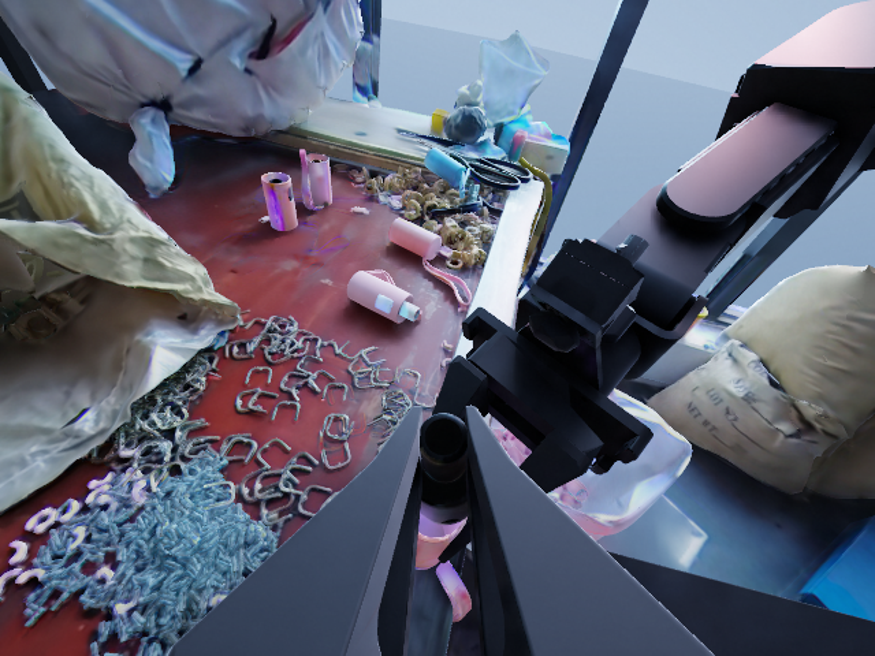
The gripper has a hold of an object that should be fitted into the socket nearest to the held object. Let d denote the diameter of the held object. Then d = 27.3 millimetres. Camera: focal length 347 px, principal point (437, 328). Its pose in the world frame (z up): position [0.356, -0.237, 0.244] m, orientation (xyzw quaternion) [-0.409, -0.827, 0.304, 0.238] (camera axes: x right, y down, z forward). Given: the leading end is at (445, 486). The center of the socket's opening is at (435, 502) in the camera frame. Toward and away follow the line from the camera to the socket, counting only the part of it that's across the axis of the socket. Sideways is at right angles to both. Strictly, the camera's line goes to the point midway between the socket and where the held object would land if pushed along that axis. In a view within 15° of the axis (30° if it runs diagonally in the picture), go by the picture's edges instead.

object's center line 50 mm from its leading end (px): (443, 440)
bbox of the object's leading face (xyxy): [411, 451, 480, 525]
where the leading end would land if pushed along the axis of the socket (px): (436, 507)
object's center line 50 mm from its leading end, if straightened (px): (472, 422)
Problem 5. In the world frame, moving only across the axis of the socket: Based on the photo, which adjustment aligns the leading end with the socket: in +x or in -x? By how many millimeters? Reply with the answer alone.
-x, 1.2 mm
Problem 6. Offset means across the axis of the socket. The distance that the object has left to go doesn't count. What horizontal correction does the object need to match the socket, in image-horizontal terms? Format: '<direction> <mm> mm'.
left 1.4 mm
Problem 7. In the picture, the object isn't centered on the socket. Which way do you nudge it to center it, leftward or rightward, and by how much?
Leftward, 1.4 mm
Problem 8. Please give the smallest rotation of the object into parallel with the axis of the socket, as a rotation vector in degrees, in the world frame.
[-5, -11, 0]
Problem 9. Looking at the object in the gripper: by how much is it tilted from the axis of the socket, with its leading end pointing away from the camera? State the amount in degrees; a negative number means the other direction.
9.9
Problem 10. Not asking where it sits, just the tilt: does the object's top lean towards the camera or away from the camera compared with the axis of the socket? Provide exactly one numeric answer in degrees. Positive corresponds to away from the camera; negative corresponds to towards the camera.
-9.9
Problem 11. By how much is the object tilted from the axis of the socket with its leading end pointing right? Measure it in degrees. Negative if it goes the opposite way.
6.5
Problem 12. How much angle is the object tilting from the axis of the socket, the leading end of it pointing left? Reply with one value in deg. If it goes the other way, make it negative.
-6.5
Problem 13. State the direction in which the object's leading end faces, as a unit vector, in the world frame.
[-0.19, 0.08, -0.98]
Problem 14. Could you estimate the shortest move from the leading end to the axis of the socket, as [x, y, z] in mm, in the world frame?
[-1.2, -1.7, 0.0]
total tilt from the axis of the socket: 11.8 deg
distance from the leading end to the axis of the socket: 2.1 mm
